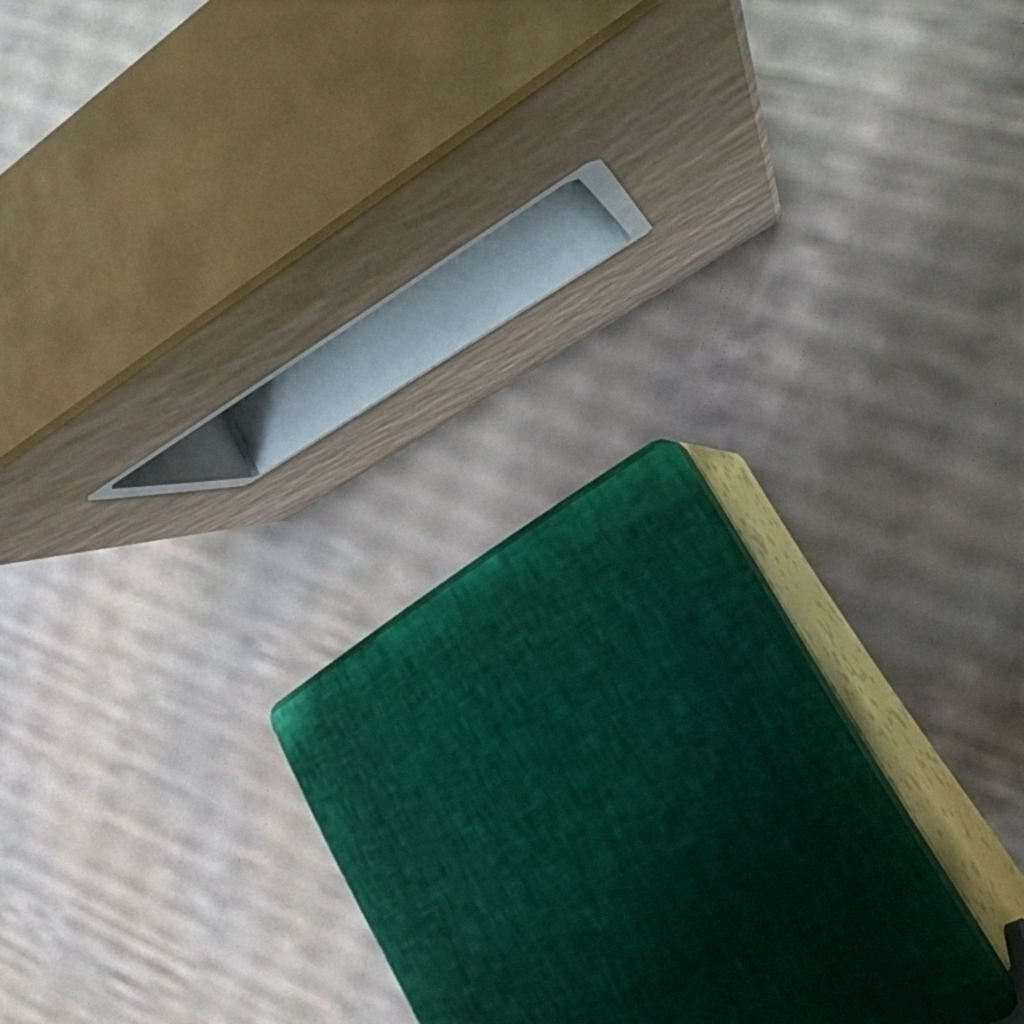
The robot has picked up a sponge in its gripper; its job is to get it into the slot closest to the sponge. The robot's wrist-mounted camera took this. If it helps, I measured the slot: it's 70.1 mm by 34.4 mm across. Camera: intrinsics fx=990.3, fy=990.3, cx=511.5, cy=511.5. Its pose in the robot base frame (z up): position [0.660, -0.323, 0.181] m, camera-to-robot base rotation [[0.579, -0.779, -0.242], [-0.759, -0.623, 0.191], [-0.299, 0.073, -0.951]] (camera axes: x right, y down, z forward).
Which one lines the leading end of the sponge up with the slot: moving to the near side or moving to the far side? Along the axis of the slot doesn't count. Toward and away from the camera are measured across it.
near side
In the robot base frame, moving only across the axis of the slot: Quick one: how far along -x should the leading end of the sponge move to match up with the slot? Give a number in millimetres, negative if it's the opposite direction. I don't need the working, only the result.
-0.4
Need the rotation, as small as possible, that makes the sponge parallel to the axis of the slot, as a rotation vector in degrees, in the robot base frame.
[9, -4, -5]
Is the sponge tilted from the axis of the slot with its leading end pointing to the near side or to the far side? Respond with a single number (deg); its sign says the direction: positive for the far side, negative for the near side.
10.6
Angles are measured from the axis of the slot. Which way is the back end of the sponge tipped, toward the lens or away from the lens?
Toward the lens
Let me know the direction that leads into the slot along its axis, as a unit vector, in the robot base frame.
[0.40, 0.92, 0.00]
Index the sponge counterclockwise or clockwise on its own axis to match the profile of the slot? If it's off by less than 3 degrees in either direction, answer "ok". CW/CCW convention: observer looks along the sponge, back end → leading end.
clockwise
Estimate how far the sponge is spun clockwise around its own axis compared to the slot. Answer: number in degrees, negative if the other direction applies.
-6.8
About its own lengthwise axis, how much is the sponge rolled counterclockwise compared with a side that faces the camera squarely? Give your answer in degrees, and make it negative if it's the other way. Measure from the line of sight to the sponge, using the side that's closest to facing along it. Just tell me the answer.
26.6
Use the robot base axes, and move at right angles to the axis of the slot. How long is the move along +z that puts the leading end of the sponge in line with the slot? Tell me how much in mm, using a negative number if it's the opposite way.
1.6
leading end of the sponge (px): [497, 576]
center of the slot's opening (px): [382, 357]
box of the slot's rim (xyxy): [105, 176, 635, 489]
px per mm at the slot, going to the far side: 2.1
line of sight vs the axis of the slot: 74.3 degrees
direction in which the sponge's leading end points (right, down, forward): [-0.47, -0.84, 0.26]
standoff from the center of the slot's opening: 32.8 mm
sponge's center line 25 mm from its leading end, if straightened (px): [586, 747]
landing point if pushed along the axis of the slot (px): [384, 360]
